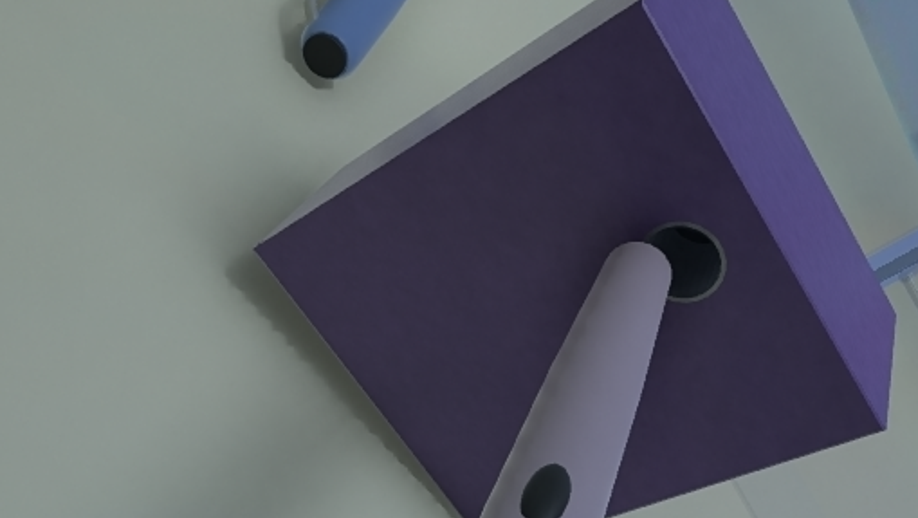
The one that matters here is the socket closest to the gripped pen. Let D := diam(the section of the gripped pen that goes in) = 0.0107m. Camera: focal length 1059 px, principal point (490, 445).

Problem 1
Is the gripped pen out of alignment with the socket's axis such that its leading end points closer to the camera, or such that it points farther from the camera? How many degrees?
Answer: Farther, 4°
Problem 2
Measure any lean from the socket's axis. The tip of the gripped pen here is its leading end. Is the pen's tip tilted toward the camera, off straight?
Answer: No.
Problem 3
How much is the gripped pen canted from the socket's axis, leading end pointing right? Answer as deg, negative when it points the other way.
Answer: -2
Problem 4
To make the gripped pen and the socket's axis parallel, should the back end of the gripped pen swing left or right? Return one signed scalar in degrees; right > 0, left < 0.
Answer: -2
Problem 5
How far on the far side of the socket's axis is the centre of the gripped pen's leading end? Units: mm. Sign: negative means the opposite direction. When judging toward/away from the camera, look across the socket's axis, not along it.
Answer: 2
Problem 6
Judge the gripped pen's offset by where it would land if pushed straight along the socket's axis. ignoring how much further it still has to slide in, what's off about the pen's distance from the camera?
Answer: it's too far
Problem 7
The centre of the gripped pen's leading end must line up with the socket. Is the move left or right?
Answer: Right
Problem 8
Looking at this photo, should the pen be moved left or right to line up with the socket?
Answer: It should be moved right.
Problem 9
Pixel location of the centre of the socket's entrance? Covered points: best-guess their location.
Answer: (681, 262)
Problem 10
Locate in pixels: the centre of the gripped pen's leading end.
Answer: (639, 267)
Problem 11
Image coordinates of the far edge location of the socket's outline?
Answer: (666, 294)
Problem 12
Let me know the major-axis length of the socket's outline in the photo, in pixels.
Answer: 81 px
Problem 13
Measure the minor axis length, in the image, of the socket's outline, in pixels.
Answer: 71 px
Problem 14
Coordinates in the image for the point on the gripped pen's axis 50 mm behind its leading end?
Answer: (566, 459)
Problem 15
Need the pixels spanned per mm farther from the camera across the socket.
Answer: 6.1
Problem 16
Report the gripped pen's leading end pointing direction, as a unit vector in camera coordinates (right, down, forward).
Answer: [0.27, -0.56, 0.79]
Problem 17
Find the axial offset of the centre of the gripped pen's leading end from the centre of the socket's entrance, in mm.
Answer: 3 mm
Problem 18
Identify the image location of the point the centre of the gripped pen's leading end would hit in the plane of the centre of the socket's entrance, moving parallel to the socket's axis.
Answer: (644, 258)
